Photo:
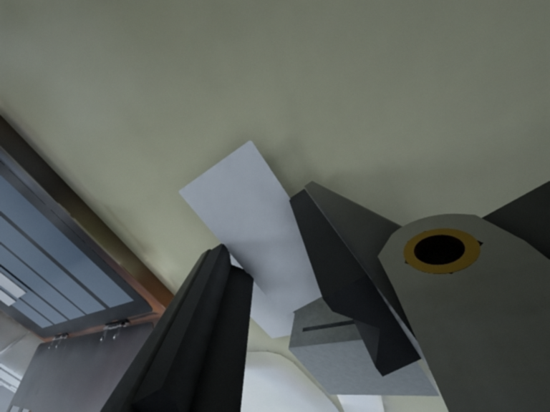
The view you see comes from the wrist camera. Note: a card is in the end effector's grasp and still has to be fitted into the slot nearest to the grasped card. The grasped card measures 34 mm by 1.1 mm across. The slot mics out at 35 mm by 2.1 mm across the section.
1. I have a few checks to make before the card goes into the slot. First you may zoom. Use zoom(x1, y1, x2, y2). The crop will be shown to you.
zoom(150, 122, 440, 412)
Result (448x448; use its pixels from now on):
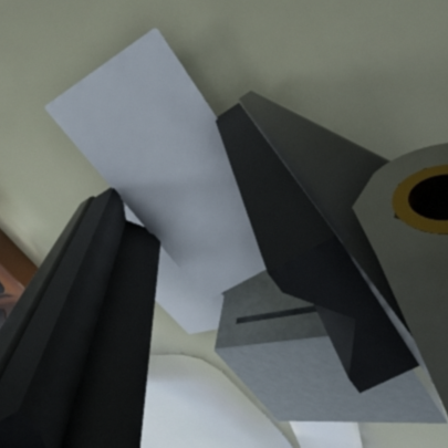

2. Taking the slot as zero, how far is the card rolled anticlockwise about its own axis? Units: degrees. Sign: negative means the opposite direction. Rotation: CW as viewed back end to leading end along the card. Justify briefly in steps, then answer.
Across its leading end, its midline runs from (207, 299) to (303, 247)
Matched to the slot, that would run from (208, 284) to (307, 262)
So it's rolled about 19° anticlockwise
=> 19

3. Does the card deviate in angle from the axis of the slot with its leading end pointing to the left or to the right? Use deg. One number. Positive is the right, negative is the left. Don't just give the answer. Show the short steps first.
Leading end at (254, 274)
50 mm back along its center line: (157, 146)
If it were straight, that would be at (156, 147)
The difference has a component of 2.0 px to the right
At about 3.86 px/mm, that's 2.0 / 3.86 = 0.5 mm
Its back end leans asin(0.5 / 50) = 1° that way, so its leading end points to the left
=> -1

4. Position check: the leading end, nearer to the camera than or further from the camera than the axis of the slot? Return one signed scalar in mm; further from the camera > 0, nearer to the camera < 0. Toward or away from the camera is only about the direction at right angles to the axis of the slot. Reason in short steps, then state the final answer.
Leading end at (254, 274), slot at (284, 313)
Gap along the axis ≈ 16.1 mm
Pushed straight in, it lands at (280, 307)
Its miss has a component of 7.0 px further from the camera
Scale that way ≈ 2.77 px/mm
Offset = 7.0 / 2.77 = 2.5 mm
=> 2.5

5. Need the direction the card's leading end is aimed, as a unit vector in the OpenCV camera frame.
[0.55, 0.79, 0.27]

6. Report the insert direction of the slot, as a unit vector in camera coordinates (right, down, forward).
[0.56, 0.78, 0.26]

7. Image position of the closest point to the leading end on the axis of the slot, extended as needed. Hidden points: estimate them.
(257, 279)
